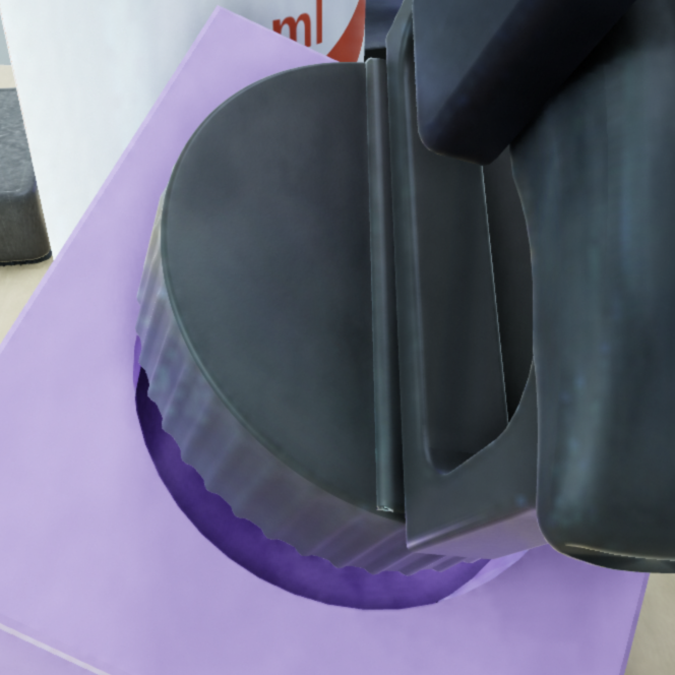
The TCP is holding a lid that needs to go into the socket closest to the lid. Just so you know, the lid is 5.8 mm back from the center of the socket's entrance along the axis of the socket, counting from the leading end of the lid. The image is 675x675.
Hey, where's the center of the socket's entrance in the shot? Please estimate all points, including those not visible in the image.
[367, 372]
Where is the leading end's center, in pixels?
[370, 343]
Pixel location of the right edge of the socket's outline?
[583, 386]
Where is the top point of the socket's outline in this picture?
[362, 176]
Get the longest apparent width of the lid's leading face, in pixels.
472 px
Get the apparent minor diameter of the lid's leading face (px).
385 px
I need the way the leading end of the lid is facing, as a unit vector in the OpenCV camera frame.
[-0.30, 0.42, 0.86]
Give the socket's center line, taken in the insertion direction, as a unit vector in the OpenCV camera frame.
[-0.17, 0.35, 0.92]
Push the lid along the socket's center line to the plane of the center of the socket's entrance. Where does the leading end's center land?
[361, 358]
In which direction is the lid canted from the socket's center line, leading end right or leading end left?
Left
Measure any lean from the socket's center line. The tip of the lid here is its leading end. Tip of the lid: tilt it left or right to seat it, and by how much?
Right by 8°
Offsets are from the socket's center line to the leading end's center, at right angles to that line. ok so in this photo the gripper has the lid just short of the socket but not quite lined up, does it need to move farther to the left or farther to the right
farther to the right
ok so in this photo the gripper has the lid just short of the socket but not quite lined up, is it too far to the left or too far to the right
too far to the left
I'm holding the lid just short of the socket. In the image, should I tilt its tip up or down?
Up
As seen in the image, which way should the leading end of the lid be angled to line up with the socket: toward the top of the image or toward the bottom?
top
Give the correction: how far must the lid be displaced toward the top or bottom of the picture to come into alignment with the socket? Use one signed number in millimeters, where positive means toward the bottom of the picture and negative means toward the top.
+2.3 mm
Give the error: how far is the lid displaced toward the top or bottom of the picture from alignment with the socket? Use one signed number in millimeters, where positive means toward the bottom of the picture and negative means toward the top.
-2.3 mm
